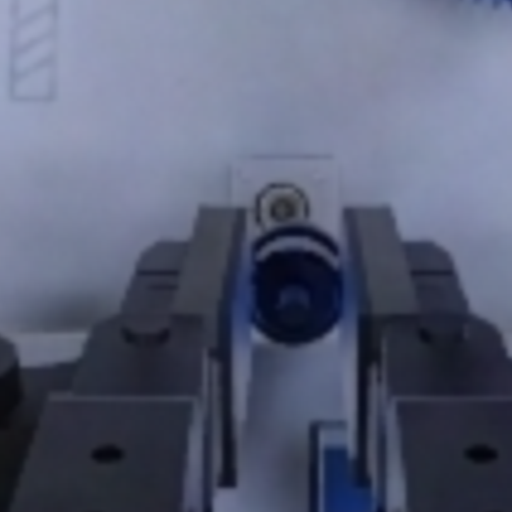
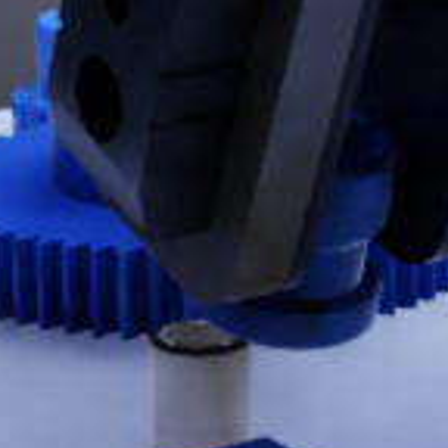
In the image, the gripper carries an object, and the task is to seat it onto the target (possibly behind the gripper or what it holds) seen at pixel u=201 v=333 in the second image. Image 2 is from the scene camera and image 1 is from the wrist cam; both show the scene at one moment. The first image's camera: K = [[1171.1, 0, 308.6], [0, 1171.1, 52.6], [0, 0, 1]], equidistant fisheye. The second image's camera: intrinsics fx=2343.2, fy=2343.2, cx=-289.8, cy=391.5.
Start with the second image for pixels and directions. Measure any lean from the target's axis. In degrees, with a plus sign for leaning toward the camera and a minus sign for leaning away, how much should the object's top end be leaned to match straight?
-10.8°
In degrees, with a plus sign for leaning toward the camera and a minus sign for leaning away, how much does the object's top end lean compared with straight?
+10.8°
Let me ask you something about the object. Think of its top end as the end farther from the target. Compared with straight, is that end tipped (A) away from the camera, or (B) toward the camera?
B
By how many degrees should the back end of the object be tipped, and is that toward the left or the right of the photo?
7.7°, toward the left.
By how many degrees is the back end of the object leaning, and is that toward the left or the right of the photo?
7.7°, toward the right.
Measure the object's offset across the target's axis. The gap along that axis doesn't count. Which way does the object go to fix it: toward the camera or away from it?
Away from the camera, 6 mm.
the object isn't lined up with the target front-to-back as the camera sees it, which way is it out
forward, toward the camera
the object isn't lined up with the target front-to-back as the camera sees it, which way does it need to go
back, away from the camera
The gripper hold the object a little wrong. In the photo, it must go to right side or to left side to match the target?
Left side
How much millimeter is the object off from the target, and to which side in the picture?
6 mm to the right
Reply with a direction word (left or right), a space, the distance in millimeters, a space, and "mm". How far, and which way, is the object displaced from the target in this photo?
right 6 mm
